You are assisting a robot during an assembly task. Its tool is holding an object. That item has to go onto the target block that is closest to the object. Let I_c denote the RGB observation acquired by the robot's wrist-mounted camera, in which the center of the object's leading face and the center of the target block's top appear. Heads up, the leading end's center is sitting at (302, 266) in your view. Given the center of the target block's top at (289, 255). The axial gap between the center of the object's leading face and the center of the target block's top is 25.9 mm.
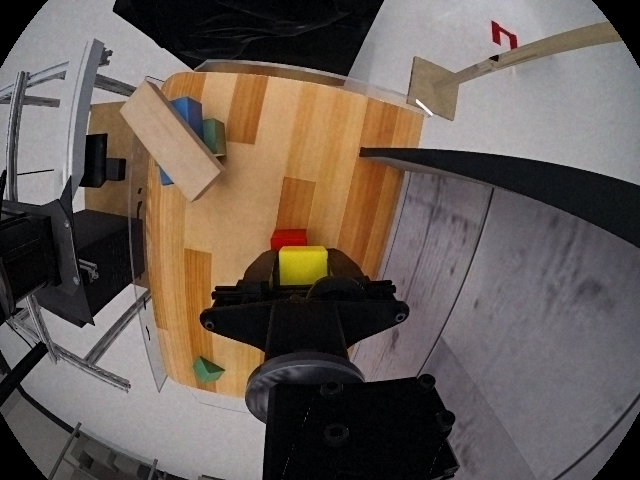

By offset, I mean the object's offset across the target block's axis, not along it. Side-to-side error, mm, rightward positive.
10.9 mm
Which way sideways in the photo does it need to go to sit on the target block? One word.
left
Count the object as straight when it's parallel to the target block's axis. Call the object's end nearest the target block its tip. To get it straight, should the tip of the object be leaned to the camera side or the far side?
Lean it 14° to the camera side.
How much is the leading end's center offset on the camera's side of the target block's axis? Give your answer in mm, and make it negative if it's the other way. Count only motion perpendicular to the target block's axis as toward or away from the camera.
1.9
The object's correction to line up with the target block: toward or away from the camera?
Away
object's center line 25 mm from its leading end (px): (303, 273)
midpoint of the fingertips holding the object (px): (302, 263)
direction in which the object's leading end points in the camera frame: [-0.08, -0.07, 0.99]
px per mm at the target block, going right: 1.2
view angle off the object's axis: 10°
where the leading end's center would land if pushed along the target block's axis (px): (302, 253)
